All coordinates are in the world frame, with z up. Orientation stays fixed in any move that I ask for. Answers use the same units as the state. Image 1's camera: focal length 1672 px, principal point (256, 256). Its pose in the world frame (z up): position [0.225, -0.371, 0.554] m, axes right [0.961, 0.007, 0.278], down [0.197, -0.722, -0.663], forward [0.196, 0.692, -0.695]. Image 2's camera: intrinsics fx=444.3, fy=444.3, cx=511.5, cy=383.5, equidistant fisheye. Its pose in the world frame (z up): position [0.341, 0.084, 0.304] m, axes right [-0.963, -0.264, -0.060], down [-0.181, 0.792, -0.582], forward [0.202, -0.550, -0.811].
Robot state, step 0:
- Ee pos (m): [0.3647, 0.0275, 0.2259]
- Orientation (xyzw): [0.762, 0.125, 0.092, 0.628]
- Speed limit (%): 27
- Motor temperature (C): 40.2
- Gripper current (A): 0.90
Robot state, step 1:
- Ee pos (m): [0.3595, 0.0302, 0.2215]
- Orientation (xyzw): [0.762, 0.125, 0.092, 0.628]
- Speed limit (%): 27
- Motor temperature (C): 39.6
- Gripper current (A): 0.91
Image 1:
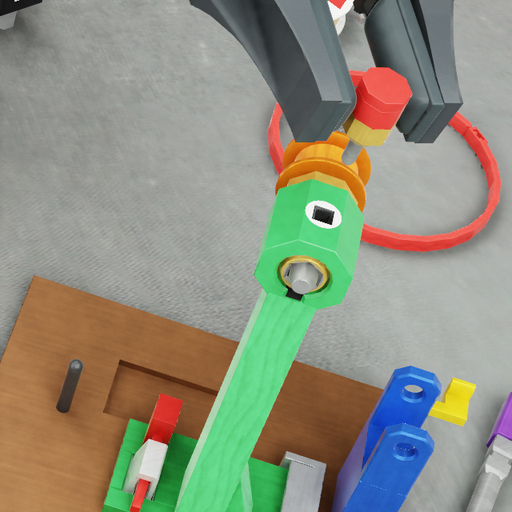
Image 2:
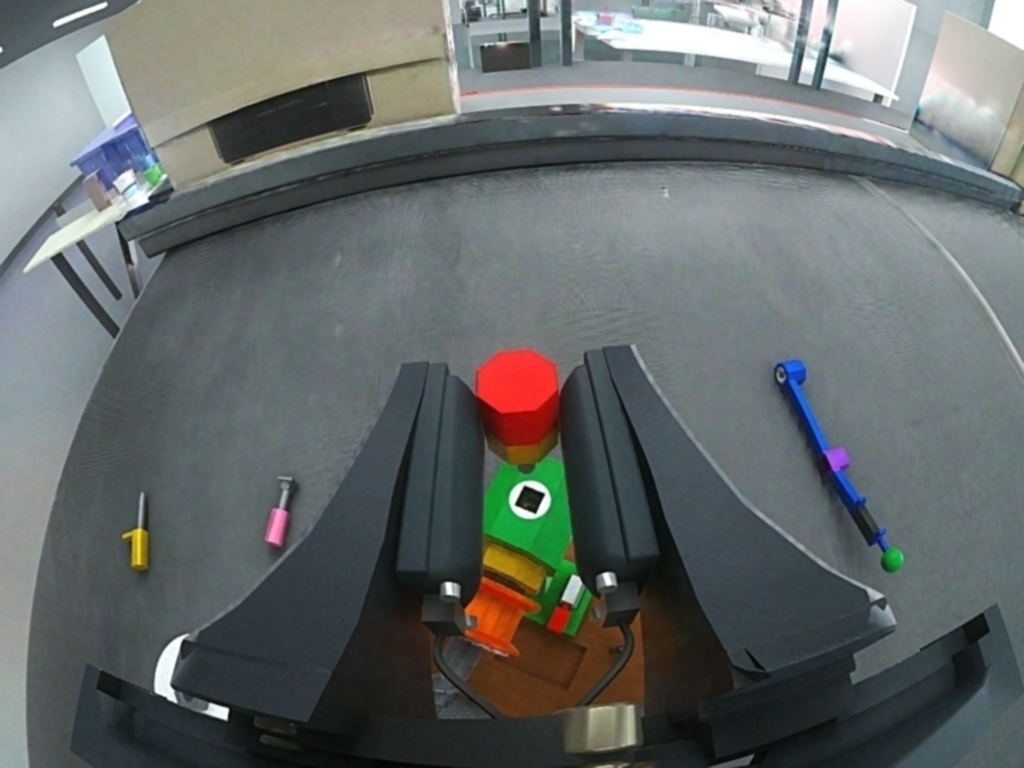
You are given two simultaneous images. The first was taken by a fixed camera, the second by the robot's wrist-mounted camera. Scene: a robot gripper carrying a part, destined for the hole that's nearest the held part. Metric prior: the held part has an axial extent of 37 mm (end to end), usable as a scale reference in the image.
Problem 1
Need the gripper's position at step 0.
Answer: [0.3647, 0.0275, 0.2259]
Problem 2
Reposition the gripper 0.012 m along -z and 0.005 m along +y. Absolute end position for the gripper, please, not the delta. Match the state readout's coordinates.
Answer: [0.3595, 0.0352, 0.2095]
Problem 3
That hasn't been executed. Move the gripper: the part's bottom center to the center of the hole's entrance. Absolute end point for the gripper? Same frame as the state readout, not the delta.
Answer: [0.3594, 0.0294, 0.1966]
